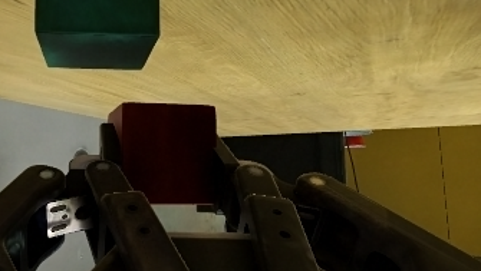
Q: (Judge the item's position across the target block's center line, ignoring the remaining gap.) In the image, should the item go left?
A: Yes
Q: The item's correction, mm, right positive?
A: -27.2 mm
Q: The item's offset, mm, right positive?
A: 27.2 mm
